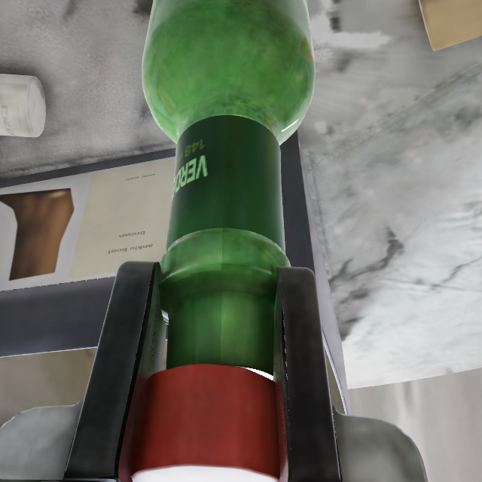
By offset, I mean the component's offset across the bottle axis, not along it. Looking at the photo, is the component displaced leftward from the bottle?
Yes
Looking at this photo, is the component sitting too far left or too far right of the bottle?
It's sitting too far left.
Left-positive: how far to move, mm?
-2.0 mm
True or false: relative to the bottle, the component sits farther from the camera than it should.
False
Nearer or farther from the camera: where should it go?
farther
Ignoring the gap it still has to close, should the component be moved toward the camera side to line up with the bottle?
No
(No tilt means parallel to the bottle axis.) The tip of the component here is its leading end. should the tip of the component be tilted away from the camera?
no
